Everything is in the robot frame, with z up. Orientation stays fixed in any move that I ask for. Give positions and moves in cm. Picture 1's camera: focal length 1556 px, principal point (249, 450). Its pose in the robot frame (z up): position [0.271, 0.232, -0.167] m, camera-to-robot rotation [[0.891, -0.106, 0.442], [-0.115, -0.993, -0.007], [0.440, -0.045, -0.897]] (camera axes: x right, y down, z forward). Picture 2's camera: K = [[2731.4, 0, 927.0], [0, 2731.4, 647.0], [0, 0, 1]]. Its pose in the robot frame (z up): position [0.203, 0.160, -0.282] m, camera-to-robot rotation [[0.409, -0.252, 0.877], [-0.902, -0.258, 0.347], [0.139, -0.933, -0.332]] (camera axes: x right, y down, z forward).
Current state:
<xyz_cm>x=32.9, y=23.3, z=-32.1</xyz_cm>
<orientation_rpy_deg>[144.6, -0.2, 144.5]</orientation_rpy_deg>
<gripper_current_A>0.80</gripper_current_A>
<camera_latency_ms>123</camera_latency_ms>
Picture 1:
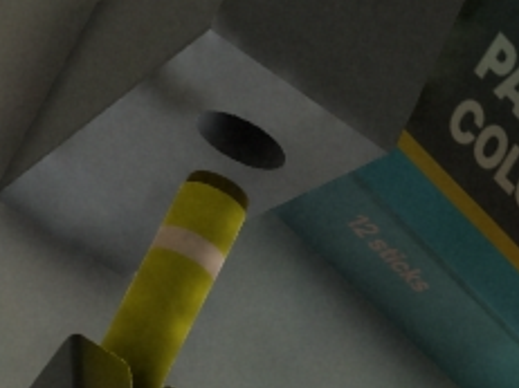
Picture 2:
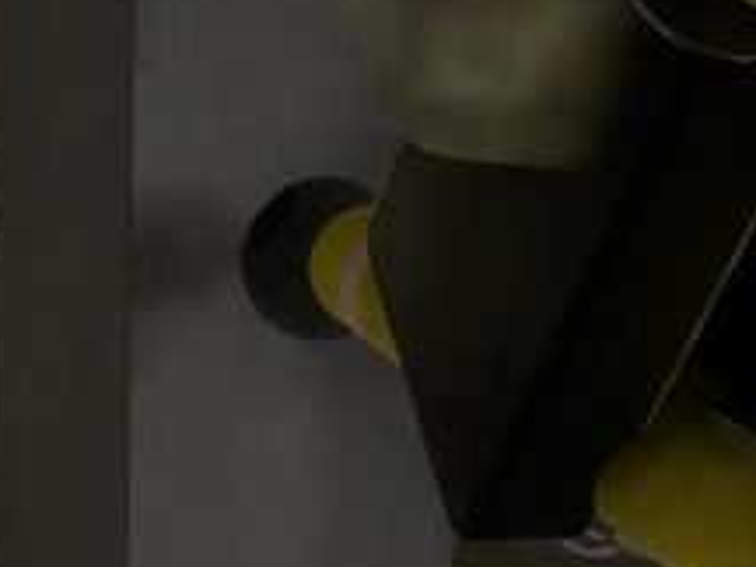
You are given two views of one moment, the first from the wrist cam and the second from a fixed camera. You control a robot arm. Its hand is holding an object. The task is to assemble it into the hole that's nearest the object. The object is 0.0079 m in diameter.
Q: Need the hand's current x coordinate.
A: 32.9
